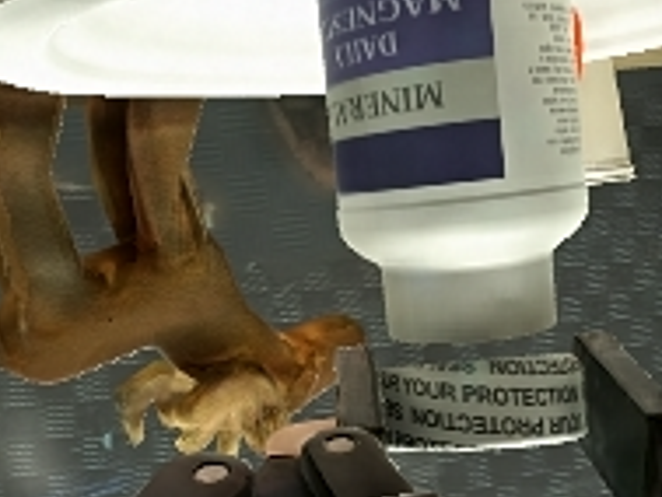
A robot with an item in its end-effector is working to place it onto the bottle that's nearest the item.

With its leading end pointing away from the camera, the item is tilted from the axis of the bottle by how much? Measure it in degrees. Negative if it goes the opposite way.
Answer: 13
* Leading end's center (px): (474,361)
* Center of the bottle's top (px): (471,327)
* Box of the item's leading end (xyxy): [374, 353, 578, 369]
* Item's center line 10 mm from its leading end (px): (479,413)
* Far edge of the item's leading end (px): (474,362)
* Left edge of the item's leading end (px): (374,369)
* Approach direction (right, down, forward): [-0.11, -0.99, -0.12]
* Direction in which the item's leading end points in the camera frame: [-0.08, -0.99, 0.11]
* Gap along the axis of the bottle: 6.6 mm
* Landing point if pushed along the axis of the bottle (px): (471,327)
